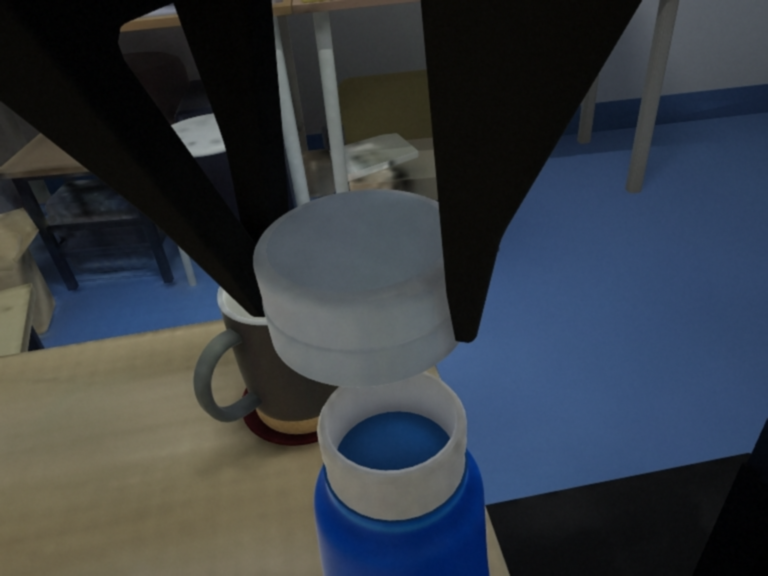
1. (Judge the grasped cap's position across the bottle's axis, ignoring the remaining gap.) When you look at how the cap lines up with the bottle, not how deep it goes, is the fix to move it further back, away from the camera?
No
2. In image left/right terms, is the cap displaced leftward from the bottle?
Yes
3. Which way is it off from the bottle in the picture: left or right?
Left
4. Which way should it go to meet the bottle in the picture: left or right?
Right
